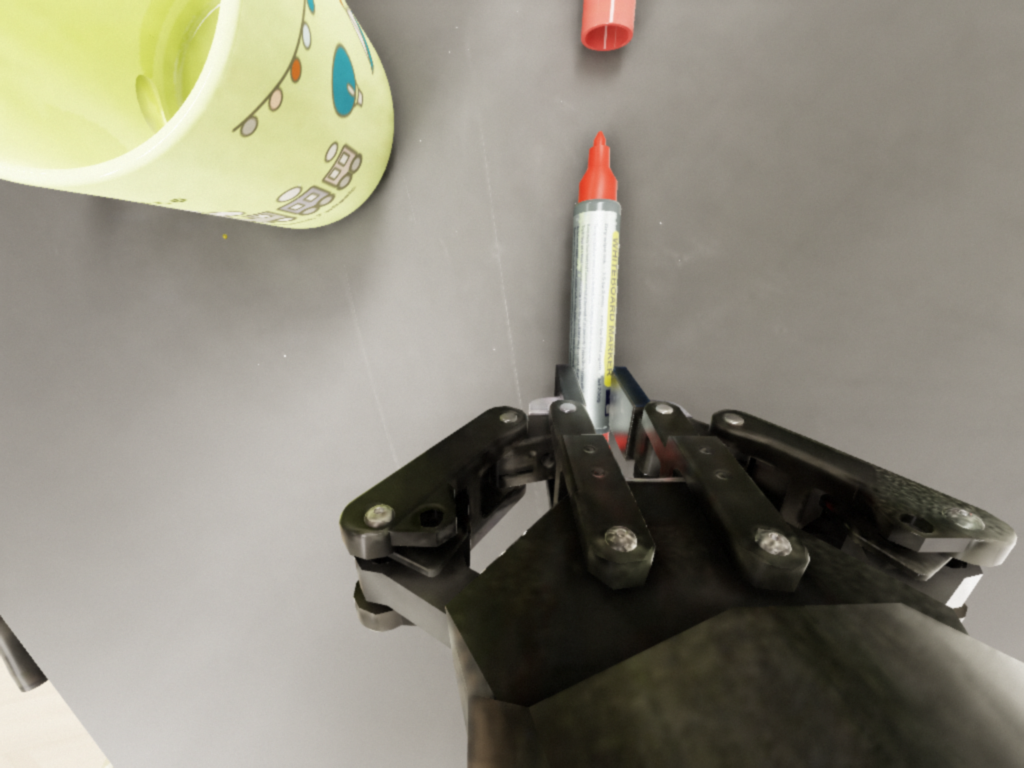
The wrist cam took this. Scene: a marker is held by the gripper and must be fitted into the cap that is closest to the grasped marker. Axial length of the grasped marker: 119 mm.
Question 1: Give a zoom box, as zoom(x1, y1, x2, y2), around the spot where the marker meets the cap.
zoom(440, 0, 730, 290)
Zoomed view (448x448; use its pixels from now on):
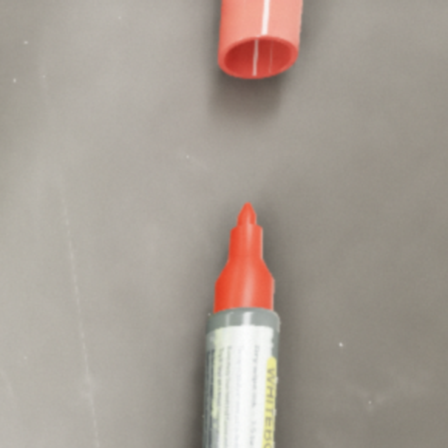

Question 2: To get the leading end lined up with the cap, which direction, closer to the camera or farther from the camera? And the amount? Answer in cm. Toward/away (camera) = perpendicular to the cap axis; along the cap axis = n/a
0.05 cm farther

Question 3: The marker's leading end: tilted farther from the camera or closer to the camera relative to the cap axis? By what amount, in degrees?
8° farther

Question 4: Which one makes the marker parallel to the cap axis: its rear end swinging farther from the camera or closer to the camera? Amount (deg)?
8° farther

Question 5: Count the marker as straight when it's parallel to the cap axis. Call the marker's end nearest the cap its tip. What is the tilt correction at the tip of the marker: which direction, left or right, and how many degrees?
Right, 2°

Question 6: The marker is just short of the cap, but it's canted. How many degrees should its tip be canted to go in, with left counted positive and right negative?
-2°

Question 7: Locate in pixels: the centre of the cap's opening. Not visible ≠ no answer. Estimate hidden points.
(257,58)

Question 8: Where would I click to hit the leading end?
(247,203)

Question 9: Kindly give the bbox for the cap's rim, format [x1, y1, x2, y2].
[224, 39, 291, 76]

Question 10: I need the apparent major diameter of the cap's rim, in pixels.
68

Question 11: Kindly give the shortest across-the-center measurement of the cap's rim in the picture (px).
36

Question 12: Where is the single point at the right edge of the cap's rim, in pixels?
(291,56)

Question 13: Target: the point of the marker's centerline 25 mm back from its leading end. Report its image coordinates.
(243,312)

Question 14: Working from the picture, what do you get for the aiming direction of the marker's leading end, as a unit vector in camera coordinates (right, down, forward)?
[0.01, -0.99, -0.14]

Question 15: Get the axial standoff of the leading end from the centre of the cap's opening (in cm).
2.94

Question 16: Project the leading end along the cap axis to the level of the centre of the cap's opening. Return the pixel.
(258,57)

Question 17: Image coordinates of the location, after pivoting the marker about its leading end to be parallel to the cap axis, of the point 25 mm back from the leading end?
(238,315)

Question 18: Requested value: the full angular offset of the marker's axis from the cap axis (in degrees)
8
